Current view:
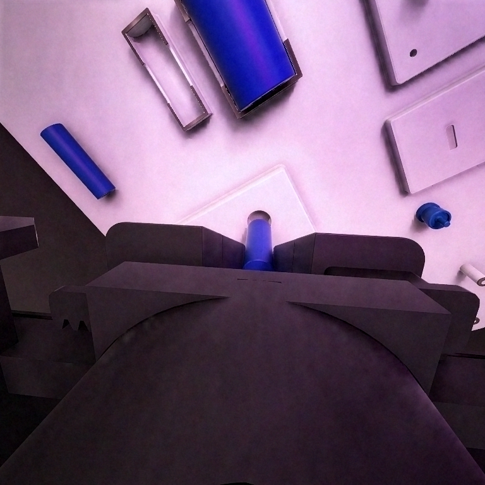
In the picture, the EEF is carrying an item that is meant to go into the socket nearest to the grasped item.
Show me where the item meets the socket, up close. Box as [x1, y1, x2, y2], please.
[190, 180, 300, 290]
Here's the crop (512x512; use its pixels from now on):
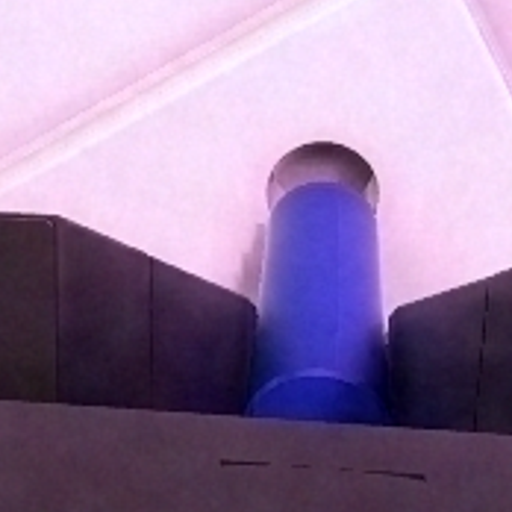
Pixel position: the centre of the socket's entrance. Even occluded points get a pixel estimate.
(322, 195)
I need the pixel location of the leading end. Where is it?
(322, 230)
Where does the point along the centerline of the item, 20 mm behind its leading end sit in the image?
(320, 298)
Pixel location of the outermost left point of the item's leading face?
(267, 228)
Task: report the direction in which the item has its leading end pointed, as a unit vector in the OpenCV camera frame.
[0.07, -0.49, 0.87]
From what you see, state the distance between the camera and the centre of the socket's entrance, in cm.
17.2 cm
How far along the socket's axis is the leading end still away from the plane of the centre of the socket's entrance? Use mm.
8.2 mm
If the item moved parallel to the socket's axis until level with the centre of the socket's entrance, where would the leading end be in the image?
(323, 206)
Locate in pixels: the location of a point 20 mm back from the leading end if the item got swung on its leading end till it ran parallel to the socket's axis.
(320, 297)
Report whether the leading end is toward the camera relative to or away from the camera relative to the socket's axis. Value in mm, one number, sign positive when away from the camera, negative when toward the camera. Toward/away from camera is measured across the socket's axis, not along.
1.9
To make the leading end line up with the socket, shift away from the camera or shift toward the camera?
Toward
